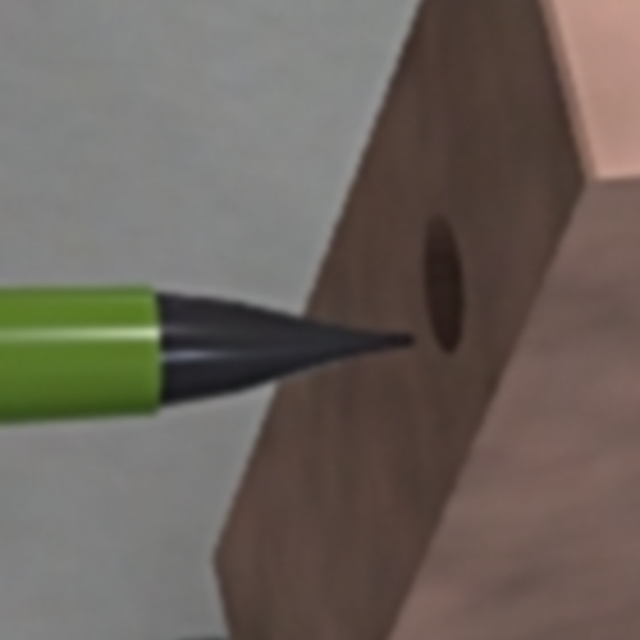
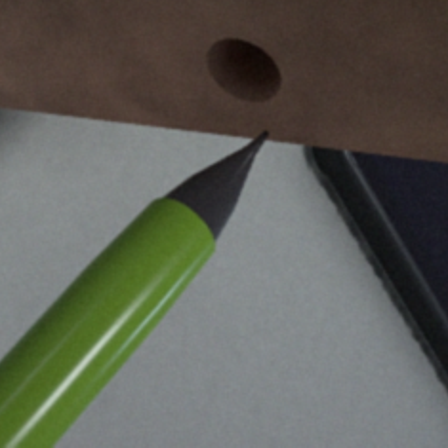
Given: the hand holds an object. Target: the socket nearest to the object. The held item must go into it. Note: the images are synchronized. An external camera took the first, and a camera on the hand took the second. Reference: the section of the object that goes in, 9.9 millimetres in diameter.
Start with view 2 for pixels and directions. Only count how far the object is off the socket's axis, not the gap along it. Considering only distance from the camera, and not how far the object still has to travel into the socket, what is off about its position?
It is too far from the camera
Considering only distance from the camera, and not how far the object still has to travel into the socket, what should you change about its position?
Move it closer to the camera
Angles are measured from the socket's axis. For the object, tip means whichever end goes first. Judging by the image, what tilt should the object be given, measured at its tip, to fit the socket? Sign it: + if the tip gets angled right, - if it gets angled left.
-8°
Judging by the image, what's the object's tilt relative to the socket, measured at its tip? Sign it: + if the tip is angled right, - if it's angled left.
8°
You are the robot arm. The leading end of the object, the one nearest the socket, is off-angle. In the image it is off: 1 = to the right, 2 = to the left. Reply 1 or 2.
1
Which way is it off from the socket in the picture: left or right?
Right
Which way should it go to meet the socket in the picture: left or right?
Left
